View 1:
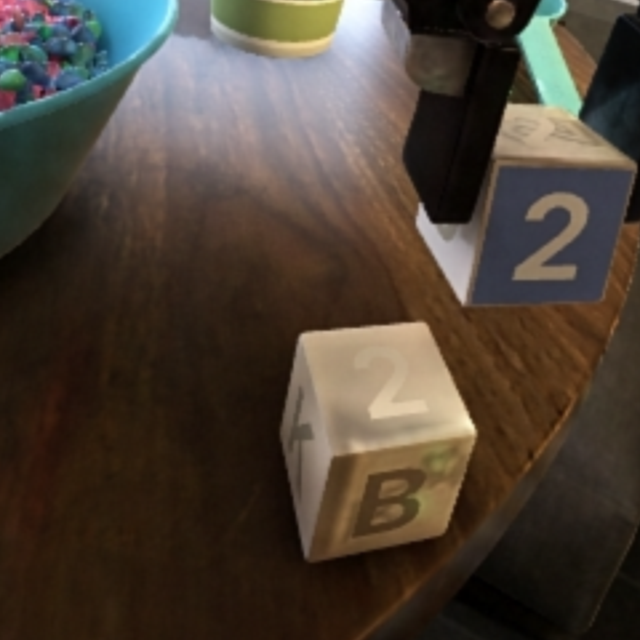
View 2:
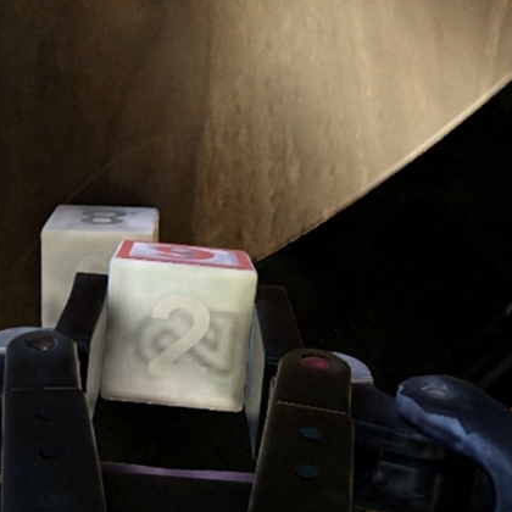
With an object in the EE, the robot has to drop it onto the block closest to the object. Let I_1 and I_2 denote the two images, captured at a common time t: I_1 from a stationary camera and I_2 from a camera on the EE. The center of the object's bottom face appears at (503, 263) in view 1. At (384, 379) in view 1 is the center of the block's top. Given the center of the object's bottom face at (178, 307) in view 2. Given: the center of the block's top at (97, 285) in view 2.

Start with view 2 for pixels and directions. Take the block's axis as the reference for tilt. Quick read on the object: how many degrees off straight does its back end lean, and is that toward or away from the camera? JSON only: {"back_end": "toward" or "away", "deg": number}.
{"back_end": "toward", "deg": 7.8}
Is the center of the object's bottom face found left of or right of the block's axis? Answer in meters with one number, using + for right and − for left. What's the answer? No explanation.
0.021
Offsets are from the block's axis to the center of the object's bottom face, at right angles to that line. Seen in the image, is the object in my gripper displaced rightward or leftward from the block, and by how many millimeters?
Rightward, 21 mm
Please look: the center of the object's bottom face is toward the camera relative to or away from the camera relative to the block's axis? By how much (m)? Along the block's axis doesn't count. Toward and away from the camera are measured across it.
toward, 0.007 m
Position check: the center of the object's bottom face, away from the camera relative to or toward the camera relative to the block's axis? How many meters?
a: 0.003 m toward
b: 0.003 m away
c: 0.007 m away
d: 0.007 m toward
d
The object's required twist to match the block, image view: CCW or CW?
CCW
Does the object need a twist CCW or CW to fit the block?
It needs a 3.5° twist CCW.
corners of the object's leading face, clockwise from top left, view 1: (413, 225), (535, 225), (605, 305), (462, 311)
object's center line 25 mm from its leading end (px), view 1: (528, 149)
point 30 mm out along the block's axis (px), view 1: (415, 259)
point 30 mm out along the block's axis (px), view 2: (83, 325)
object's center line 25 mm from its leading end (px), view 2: (177, 331)
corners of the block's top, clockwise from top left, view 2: (40, 228), (154, 232), (152, 340), (41, 336)
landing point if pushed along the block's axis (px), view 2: (180, 276)
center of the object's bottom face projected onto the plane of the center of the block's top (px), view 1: (474, 355)
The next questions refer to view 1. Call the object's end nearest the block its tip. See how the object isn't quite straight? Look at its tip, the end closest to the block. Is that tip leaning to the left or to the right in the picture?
Right
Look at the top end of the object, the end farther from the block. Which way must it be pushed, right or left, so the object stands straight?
Right
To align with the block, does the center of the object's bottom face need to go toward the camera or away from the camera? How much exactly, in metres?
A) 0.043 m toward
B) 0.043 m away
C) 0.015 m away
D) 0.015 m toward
D
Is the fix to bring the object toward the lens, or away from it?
Toward the lens, 15 mm.
